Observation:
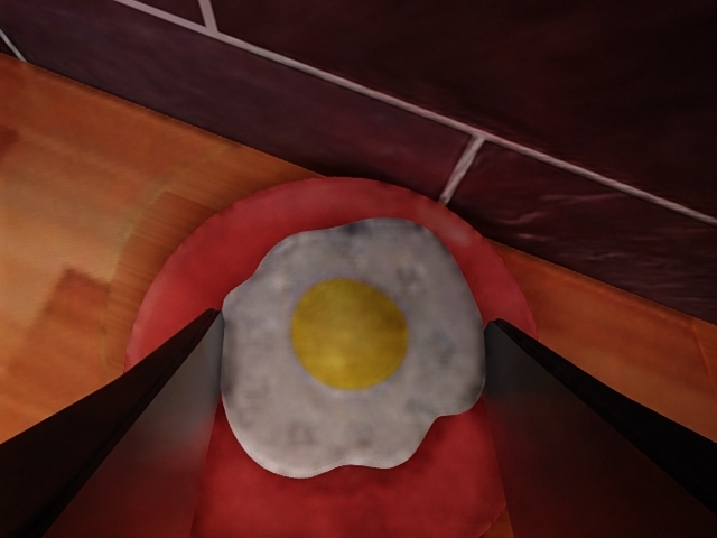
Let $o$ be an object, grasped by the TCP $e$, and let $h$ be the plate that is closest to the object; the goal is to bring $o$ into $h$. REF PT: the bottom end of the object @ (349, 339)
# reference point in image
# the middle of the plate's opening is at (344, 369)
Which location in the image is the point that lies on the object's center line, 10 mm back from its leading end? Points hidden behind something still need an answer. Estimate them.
(352, 329)
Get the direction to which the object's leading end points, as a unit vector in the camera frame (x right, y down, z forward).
[-0.08, 0.33, 0.94]
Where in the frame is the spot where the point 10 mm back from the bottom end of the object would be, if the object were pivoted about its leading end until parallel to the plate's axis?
(352, 332)
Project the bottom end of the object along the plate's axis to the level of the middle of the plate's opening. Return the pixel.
(347, 346)
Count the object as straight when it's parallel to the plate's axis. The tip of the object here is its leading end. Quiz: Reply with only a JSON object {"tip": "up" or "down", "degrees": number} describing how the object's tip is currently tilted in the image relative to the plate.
{"tip": "down", "degrees": 4}
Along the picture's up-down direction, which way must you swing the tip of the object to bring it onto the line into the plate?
Upward
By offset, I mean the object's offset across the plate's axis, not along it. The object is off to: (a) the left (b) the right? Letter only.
b
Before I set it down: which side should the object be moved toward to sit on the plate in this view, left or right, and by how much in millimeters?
Left, 0.8 millimeters
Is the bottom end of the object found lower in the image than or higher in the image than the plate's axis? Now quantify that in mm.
higher, 5.4 mm
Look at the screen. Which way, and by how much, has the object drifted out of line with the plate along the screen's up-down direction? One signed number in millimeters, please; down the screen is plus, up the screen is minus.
-5.4 mm
